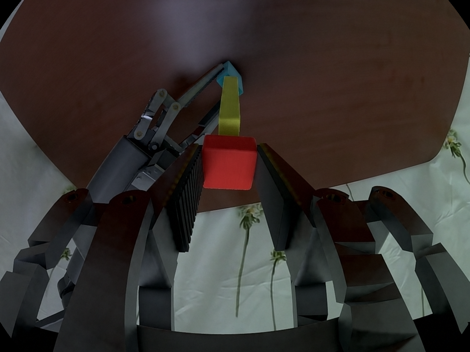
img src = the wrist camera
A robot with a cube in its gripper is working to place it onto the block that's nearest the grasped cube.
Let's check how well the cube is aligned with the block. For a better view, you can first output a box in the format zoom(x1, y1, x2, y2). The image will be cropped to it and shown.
zoom(180, 100, 280, 200)
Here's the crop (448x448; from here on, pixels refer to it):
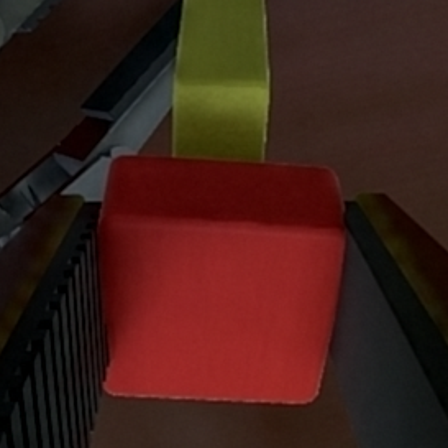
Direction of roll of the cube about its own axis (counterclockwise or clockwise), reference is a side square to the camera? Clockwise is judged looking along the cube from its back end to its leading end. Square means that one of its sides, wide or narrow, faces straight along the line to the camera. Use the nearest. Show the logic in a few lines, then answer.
Across its leading end, its midline runs from [108, 242] to [322, 254]
Square to the camera, that would run from [109, 250] to [323, 247]
So it's rolled about 5° clockwise
Answer: Clockwise
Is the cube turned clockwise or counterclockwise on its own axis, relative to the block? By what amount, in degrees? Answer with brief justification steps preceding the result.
Across its leading end, its midline runs from [108, 242] to [322, 254]
Matched to the block, that would run from [109, 246] to [323, 251]
So it's rolled about 2° clockwise
Answer: Clockwise, 2°
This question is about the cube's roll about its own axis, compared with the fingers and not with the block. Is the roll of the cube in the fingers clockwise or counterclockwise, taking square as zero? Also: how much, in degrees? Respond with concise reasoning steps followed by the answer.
Across its leading end, its midline runs from [108, 242] to [322, 254]
Square in the fingers, that would run from [109, 249] to [323, 248]
So it's rolled about 4° clockwise
Answer: Clockwise, 4°
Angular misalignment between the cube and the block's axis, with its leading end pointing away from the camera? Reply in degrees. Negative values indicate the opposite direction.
4
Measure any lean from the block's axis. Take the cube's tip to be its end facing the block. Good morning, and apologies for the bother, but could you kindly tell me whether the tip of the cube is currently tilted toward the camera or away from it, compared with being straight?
Away
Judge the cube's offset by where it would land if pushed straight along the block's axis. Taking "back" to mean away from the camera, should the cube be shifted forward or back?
forward
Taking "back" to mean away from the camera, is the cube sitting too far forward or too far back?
too far back
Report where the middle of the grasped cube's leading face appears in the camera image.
[216, 248]
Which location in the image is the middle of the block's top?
[217, 169]
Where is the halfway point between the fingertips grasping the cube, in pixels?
[220, 275]
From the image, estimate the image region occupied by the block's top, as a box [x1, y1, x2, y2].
[171, 84, 271, 243]
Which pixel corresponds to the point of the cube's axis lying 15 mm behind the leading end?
[217, 321]
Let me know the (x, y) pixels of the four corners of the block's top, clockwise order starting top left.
[172, 84], [271, 88], [257, 243], [171, 240]
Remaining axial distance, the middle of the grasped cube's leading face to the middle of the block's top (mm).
12.6 mm
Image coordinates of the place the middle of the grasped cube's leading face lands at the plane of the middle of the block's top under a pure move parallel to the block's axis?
[217, 192]
